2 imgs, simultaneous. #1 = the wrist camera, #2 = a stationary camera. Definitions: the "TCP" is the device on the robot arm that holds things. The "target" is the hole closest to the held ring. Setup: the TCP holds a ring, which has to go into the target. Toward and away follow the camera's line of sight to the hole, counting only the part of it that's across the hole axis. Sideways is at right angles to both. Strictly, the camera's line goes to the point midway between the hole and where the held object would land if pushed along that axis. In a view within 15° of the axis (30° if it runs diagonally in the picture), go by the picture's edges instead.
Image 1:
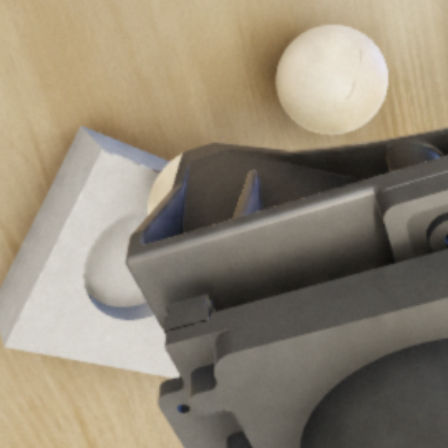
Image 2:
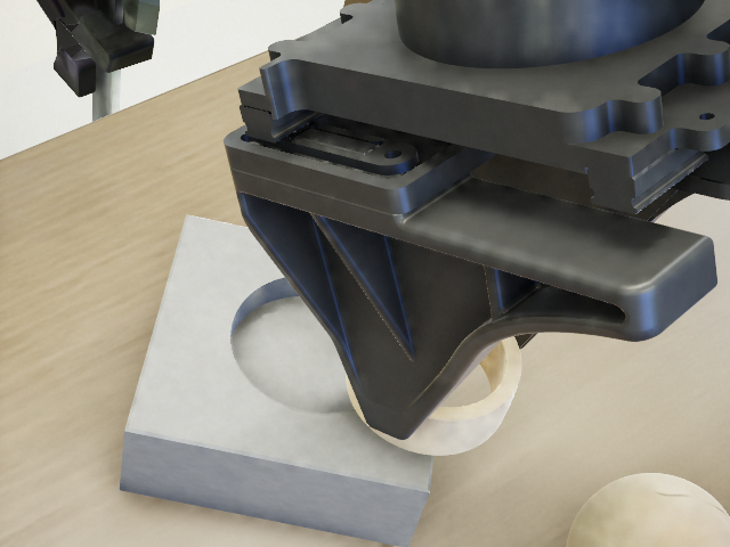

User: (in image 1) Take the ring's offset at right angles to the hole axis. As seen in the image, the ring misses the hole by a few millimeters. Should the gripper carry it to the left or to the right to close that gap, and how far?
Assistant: To the left, 29.3 mm
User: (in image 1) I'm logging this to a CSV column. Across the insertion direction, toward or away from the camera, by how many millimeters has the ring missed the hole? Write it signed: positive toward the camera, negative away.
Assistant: 4.4
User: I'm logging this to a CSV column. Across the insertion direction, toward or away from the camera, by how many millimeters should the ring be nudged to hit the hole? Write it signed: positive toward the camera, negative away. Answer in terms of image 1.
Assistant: -4.4
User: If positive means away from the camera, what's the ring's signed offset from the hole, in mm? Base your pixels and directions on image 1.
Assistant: -4.4 mm
